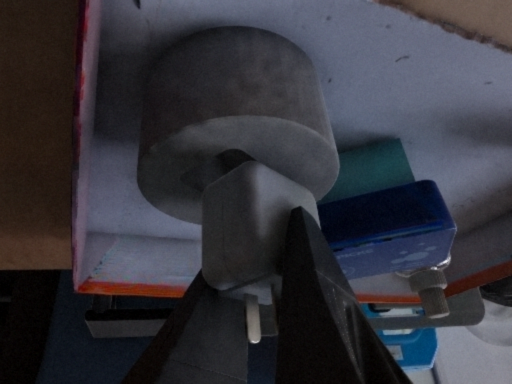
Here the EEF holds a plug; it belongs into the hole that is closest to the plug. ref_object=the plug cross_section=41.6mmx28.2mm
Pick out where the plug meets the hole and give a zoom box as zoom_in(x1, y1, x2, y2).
zoom_in(100, 70, 410, 380)
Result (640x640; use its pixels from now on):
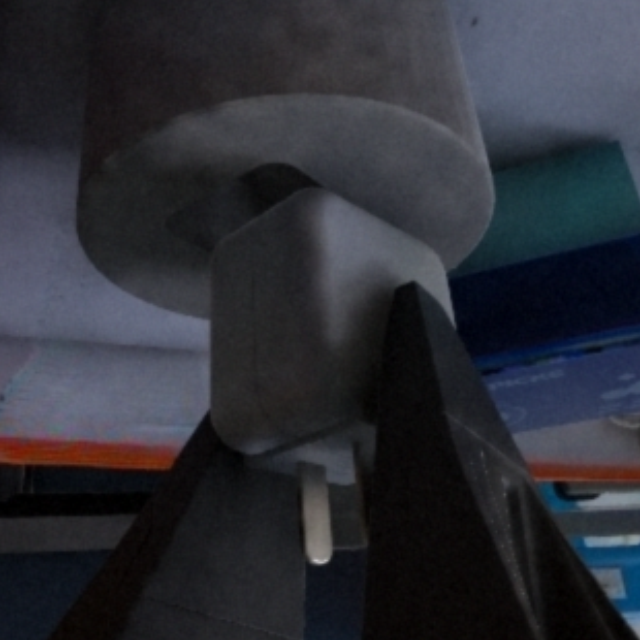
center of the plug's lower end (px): (329, 240)
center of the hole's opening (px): (289, 237)
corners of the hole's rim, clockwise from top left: (153, 224), (278, 154), (411, 249), (297, 298)
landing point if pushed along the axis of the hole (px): (327, 226)
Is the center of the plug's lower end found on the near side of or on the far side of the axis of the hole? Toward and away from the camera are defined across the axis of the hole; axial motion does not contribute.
near side
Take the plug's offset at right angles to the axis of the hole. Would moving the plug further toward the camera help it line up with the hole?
No
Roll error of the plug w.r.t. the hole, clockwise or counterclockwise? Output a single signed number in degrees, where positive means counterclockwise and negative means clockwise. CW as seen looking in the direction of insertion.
7
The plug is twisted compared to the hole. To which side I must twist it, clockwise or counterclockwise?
Clockwise
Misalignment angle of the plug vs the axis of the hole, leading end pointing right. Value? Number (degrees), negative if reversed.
1
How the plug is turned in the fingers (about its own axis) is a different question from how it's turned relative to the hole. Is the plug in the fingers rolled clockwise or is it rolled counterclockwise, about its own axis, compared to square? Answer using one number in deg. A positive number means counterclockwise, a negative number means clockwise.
8
